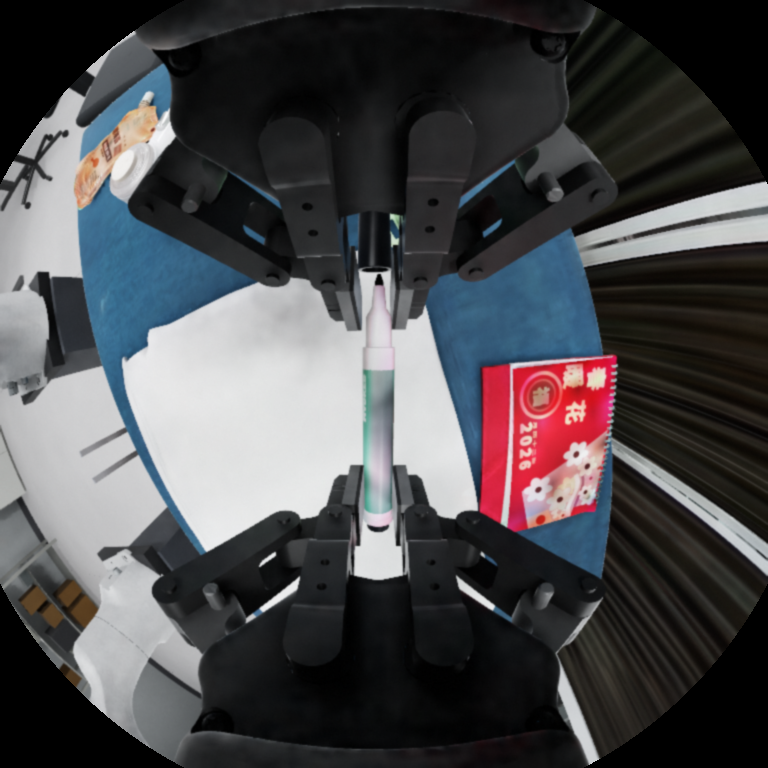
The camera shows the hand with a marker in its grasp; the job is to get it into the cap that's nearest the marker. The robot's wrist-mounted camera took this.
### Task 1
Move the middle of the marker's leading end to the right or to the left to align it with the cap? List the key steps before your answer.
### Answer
Leading end at [379, 273], cap at [375, 269]
Gap along the axis ≈ 2.0 mm
Pushed straight in, it lands at [379, 269]
Its miss has a component of 4.0 px to the right
Scale that way ≈ 2.18 px/mm
Offset = 4.0 / 2.18 = 1.8 mm
Answer: Left
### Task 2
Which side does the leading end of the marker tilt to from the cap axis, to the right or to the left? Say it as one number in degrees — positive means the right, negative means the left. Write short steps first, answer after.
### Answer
Leading end at [379, 273]
50 mm back along its center line: [378, 381]
If it were straight, that would be at [381, 380]
The difference has a component of 2.9 px to the left
At about 2.14 px/mm, that's 2.9 / 2.14 = 1.4 mm
Its tail end leans asin(1.4 / 50) = 2° that way, so its leading end points to the right
Answer: 2
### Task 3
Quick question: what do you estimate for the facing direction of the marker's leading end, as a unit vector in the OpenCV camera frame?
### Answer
[0.01, -0.99, -0.14]
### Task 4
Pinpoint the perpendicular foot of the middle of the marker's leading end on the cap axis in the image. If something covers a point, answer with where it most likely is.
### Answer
[375, 273]
